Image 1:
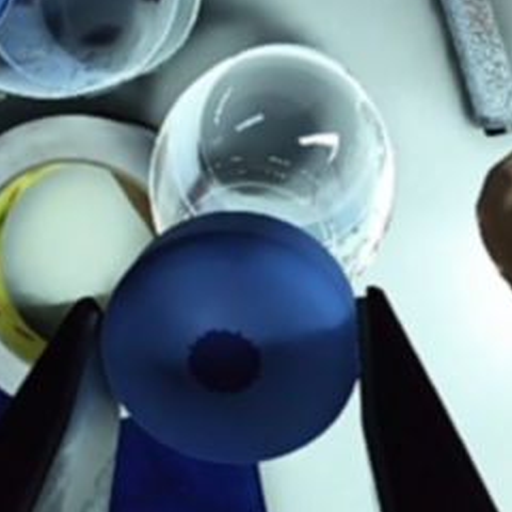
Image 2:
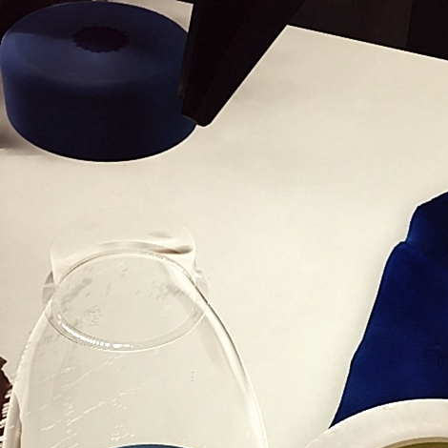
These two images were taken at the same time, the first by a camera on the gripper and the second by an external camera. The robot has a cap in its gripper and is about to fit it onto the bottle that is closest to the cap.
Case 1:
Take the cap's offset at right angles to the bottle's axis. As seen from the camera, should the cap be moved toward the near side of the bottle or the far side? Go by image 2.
far
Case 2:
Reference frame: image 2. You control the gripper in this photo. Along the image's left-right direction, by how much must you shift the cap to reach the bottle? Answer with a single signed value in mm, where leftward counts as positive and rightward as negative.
-1.5 mm
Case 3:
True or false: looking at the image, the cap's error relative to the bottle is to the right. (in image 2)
False
